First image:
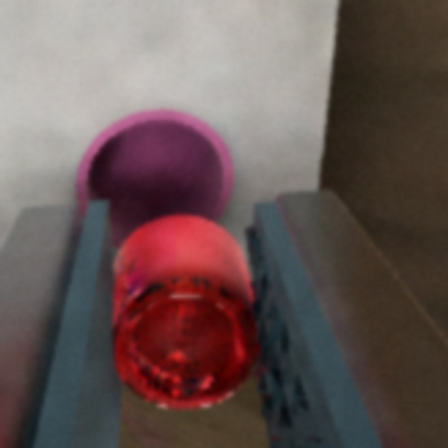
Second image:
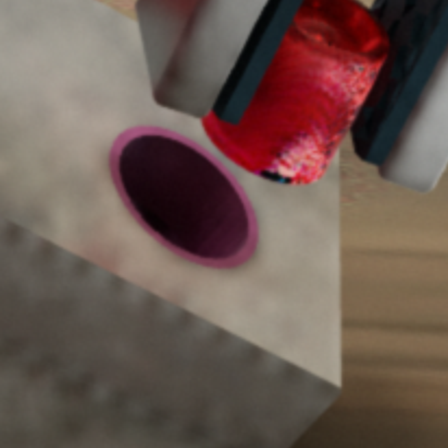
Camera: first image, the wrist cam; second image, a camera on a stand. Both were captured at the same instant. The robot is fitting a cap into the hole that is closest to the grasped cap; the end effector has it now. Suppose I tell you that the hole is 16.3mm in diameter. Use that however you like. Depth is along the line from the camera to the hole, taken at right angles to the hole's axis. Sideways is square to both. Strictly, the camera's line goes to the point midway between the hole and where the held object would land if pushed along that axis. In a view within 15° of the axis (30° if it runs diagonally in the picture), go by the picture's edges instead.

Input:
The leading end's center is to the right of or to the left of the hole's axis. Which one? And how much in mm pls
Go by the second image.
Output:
2.1 mm right
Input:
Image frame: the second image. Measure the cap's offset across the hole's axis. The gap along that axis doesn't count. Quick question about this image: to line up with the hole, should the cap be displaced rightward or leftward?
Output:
It should be displaced leftward.
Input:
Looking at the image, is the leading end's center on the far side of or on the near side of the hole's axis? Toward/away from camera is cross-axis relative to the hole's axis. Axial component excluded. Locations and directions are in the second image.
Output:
Near side
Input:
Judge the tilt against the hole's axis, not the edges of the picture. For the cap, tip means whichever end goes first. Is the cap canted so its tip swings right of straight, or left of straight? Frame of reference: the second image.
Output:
Right
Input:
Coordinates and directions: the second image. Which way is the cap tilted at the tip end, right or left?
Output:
Right
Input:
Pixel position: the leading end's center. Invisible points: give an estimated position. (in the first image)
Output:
(179, 276)
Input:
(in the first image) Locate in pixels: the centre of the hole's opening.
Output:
(155, 185)
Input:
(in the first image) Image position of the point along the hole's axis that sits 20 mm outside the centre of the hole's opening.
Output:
(188, 273)
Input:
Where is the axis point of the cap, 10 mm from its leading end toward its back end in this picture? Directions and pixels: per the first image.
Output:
(182, 318)
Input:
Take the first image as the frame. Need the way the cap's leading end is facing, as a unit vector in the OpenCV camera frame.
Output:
[-0.01, -0.43, 0.90]
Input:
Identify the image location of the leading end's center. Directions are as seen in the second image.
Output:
(262, 140)
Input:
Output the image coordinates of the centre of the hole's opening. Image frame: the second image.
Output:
(184, 196)
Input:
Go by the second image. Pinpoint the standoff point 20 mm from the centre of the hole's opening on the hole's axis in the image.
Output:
(292, 76)
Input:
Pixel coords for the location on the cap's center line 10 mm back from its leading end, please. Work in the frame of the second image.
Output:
(304, 65)
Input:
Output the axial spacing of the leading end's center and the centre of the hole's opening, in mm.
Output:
14.0
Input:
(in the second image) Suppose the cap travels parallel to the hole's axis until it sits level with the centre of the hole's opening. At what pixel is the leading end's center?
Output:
(186, 224)
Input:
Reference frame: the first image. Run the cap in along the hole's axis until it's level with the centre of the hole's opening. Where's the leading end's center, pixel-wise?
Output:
(157, 215)
